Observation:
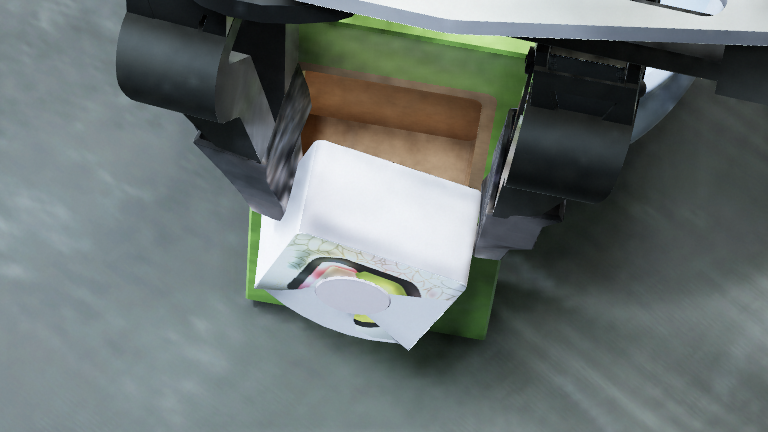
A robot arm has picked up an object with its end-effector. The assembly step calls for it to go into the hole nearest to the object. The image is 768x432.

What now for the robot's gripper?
Twist the object 16° counterclockwise, as seen from its tail end. Then guide it straight in.
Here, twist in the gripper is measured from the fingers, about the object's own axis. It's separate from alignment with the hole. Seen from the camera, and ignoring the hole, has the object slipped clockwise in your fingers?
Yes
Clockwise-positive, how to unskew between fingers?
-19°
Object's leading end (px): (370, 202)
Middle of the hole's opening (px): (384, 133)
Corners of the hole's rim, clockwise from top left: (298, 68), (483, 100), (466, 195), (291, 165)
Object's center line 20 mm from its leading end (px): (354, 286)
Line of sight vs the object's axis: 61°
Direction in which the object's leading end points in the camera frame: [0.16, -0.87, 0.47]
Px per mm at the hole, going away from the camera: 2.4
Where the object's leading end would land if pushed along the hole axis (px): (383, 134)
